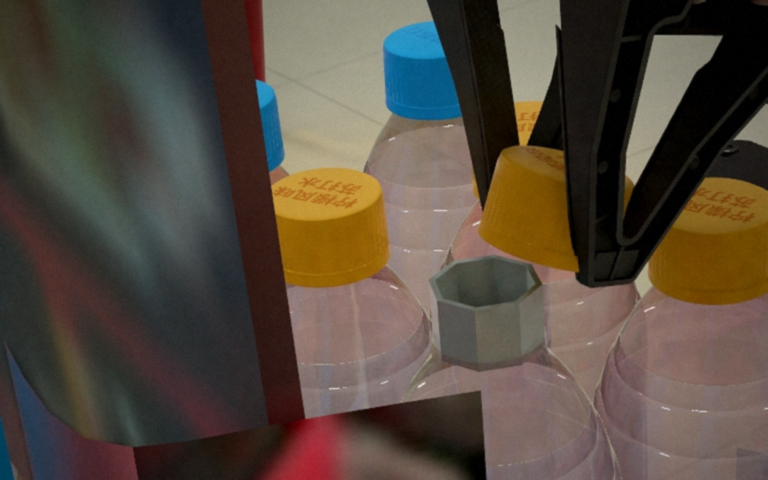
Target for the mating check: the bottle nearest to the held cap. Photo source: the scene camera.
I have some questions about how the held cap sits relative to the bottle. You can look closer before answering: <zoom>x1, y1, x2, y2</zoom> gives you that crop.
<zoom>300, 20, 740, 460</zoom>
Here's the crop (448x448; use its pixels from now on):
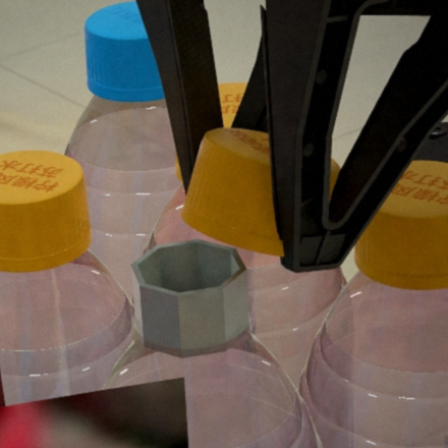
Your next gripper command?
Tilt the held cap's rear end 17 deg to the left and 12 deg toward the viewer, pivoting on its lower end. Move the held cap 14.0 mm to the left and 5.0 mm away from the viewer. Then slide it straight on.
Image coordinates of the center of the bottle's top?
(188, 266)
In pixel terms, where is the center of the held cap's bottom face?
(251, 231)
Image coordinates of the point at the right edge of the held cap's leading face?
(322, 248)
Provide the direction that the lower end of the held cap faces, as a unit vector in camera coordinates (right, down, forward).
[-0.23, 0.94, 0.27]
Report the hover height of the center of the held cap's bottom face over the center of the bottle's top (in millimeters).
10.6 mm
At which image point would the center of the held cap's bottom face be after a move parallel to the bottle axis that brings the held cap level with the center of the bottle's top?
(252, 274)
